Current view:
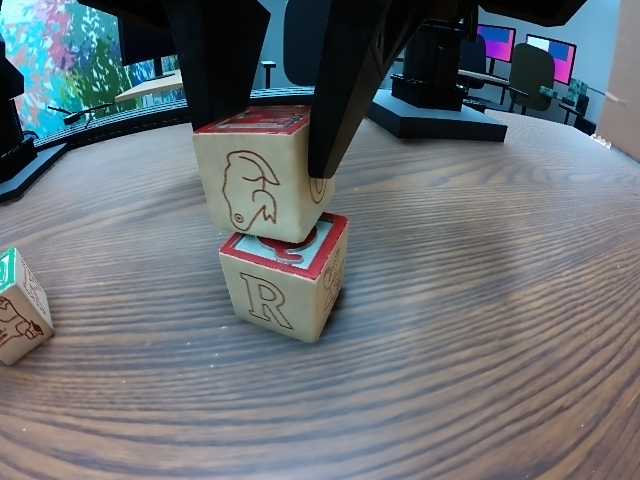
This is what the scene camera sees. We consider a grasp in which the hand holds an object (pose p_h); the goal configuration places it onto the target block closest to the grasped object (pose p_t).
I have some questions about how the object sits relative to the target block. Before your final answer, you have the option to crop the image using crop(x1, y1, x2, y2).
crop(210, 110, 460, 360)
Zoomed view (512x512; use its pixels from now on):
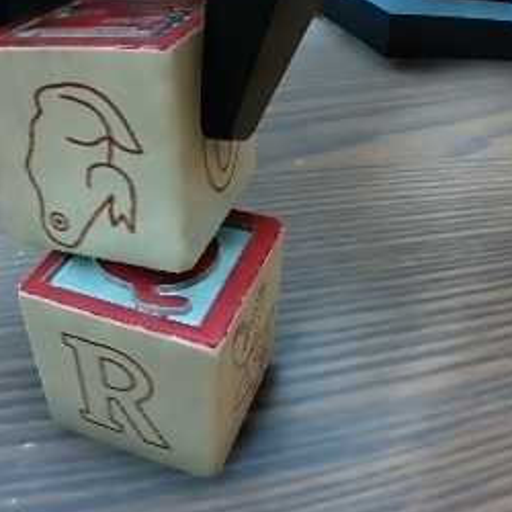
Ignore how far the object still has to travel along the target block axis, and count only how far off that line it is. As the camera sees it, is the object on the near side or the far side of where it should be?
the far side
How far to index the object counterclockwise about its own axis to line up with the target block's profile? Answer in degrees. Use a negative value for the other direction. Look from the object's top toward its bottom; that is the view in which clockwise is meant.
-1
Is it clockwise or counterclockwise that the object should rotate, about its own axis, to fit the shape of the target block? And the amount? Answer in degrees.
Clockwise, 1°
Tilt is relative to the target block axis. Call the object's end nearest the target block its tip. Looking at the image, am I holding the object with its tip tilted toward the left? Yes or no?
No
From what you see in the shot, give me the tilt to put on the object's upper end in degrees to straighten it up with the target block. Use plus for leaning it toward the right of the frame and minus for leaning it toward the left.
3°
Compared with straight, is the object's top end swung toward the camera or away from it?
The top end is swung away from the camera.
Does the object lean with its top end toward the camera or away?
away
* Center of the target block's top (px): [157, 251]
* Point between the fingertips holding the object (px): [127, 130]
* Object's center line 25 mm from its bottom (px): [116, 47]
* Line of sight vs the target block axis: 53°
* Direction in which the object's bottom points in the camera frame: [0.04, 0.80, 0.60]
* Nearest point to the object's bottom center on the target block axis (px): [156, 243]
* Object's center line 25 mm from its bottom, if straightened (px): [127, 48]
